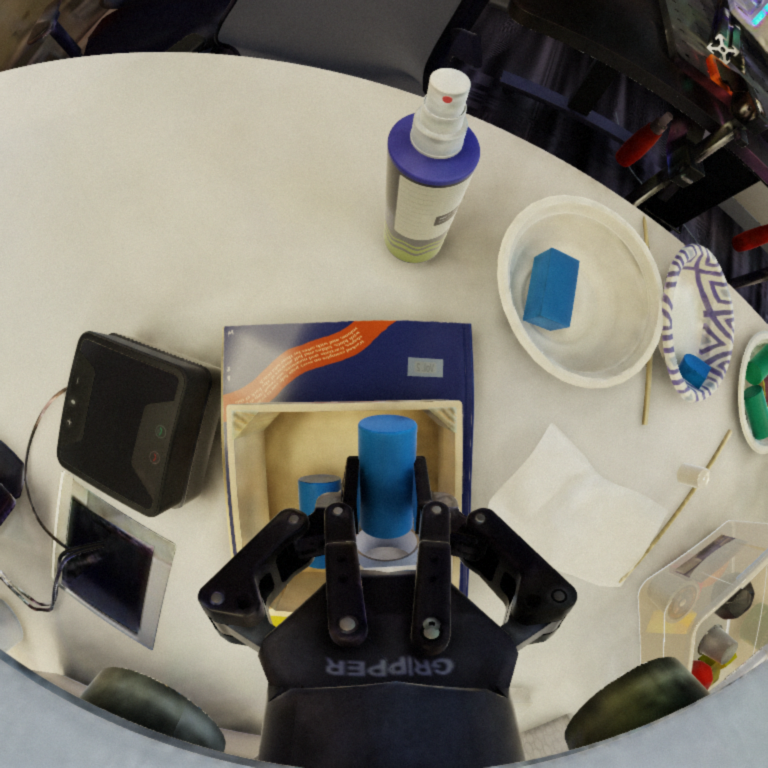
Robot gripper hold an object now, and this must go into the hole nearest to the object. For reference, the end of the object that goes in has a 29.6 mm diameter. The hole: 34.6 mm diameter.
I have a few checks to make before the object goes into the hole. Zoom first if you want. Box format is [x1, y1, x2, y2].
[290, 390, 490, 590]
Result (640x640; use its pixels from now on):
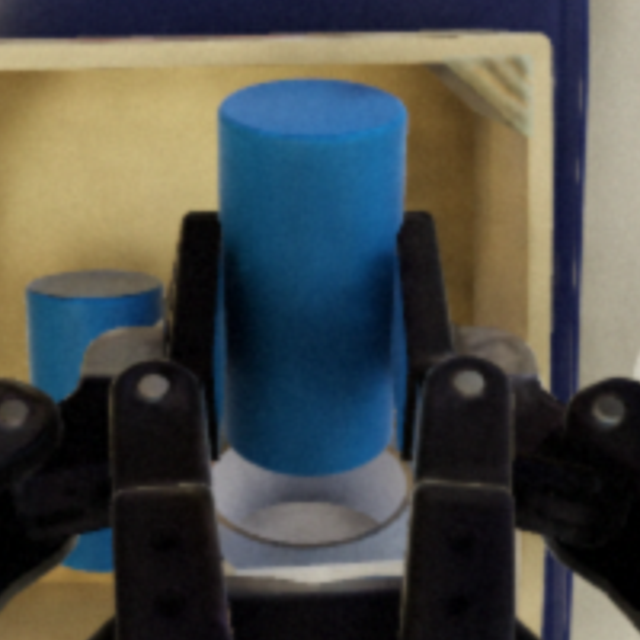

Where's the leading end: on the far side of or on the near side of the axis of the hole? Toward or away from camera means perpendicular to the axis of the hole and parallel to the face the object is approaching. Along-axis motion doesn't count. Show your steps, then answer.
Leading end at (308, 430), hole at (307, 481)
Gap along the axis ≈ 8.7 mm
Pushed straight in, it lands at (308, 470)
Its miss has a component of 11.7 px to the far side
Scale that way ≈ 3.3 px/mm
Offset = 11.7 / 3.3 = 3.5 mm
So: Far side

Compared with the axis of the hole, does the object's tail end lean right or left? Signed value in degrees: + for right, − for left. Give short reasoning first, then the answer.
Leading end at (308, 430)
50 mm back along its center line: (311, 165)
If it were straight, that would be at (308, 166)
The difference has a component of 3.1 px right
At about 6.36 px/mm, that's 3.1 / 6.36 = 0.5 mm
Its tail end leans asin(0.5 / 50) = 1° that way, so its leading end points left
So: 1

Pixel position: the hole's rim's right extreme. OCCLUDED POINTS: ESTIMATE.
(406, 480)

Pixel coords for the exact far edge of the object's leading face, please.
(308, 386)

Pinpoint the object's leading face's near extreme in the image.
(308, 479)

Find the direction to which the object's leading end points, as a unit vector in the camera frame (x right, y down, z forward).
[-0.01, 0.97, 0.22]

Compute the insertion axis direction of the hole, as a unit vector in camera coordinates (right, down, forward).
[0.00, 0.97, 0.23]

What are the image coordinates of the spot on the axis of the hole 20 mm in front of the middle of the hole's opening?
(307, 387)

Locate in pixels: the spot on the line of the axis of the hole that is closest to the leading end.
(307, 442)
